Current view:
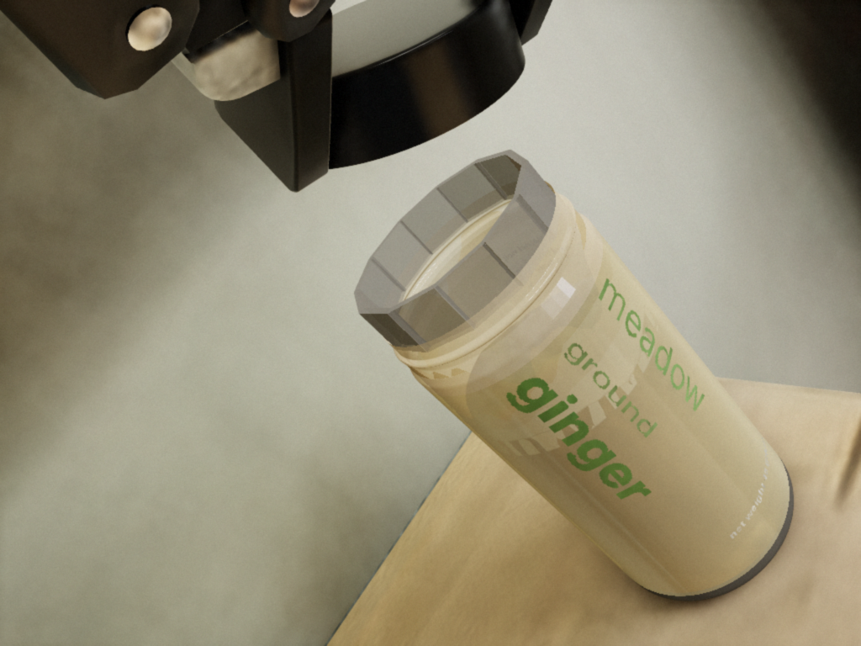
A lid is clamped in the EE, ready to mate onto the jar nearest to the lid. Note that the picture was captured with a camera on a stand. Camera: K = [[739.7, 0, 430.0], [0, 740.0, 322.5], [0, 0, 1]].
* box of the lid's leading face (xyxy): [276, 43, 525, 171]

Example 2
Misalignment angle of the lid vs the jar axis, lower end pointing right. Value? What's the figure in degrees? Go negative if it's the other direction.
-19.4

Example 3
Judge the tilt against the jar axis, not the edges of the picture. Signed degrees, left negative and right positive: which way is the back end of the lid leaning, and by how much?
+19.4°

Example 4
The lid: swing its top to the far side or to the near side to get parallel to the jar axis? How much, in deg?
far side, 9.0 degrees
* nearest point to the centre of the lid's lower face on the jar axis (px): (360, 149)
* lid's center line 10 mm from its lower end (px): (377, 50)
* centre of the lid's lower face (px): (397, 102)
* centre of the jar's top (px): (435, 230)
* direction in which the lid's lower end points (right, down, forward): [0.33, 0.76, 0.56]

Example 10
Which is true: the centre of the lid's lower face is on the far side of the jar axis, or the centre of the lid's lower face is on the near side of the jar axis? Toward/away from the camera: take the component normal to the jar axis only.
far side

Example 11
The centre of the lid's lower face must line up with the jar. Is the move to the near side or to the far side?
near side
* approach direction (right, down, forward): [0.65, 0.64, 0.41]
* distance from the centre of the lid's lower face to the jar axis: 13.1 mm
